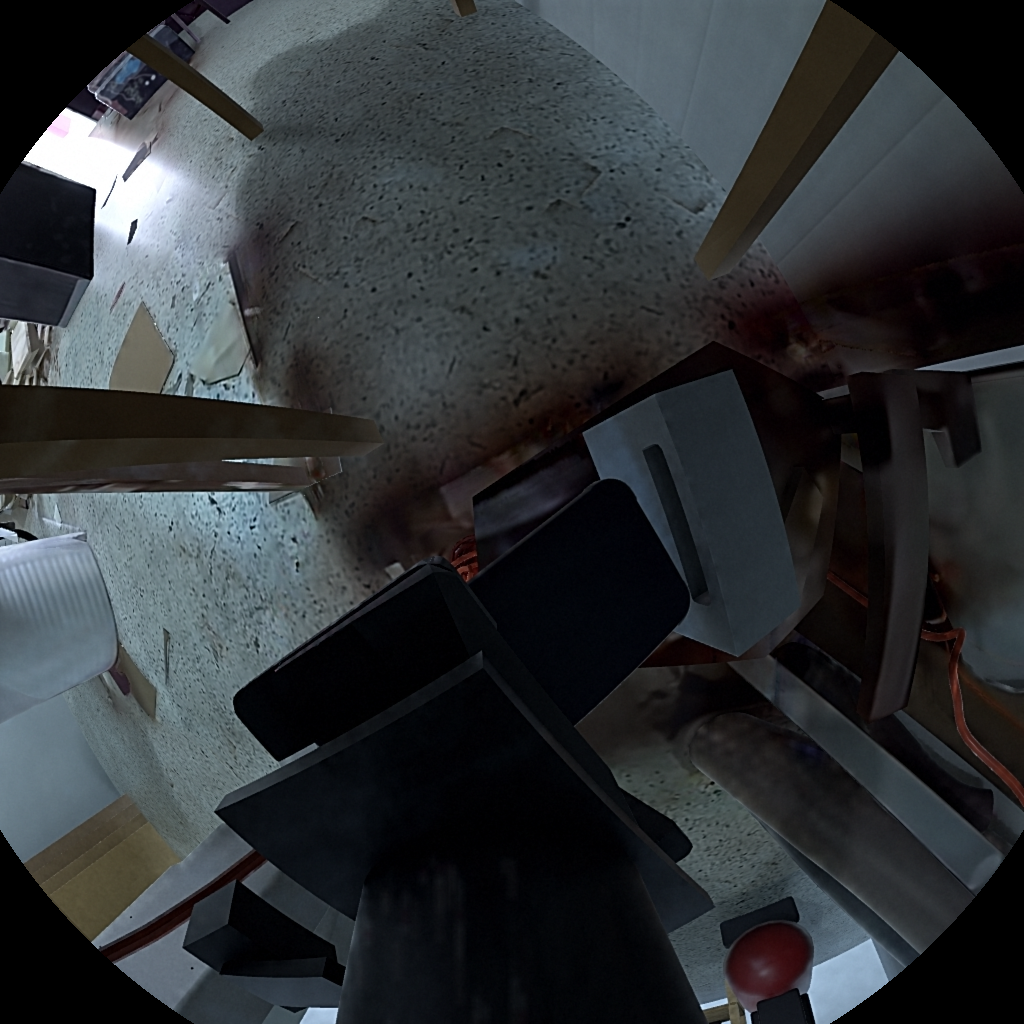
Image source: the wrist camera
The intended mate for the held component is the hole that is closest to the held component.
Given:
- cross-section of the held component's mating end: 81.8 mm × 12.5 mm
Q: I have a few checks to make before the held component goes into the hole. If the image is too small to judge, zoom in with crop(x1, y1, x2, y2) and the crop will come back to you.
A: crop(440, 360, 770, 690)
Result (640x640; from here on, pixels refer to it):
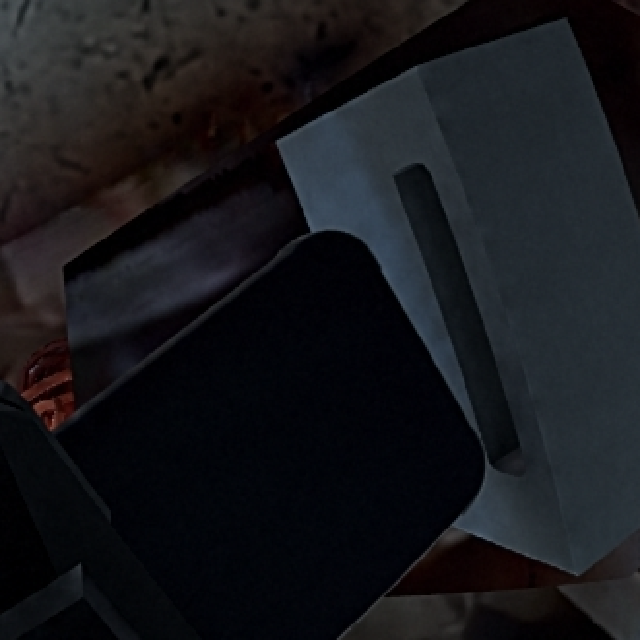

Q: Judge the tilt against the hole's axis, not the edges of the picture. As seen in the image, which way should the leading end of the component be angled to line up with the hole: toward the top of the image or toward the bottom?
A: bottom

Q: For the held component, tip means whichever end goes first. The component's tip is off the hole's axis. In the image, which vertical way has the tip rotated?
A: Up

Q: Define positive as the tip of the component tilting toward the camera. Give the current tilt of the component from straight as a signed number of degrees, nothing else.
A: -3

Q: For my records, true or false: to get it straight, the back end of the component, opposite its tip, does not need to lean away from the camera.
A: False

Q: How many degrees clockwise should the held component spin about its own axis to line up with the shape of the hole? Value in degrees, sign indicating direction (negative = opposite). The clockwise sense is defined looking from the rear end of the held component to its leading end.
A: 0

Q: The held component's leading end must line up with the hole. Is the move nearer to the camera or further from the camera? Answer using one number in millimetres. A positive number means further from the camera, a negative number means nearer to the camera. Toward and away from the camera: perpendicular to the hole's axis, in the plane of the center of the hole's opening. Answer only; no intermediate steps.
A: 0
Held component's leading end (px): (420, 349)
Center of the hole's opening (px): (464, 326)
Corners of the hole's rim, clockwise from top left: (389, 171), (425, 159), (529, 480), (490, 469)
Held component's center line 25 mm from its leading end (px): (353, 412)
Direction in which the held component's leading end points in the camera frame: [0.77, -0.56, 0.30]
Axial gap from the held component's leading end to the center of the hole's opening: 15 mm
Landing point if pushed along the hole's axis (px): (464, 326)
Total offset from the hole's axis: 0 mm
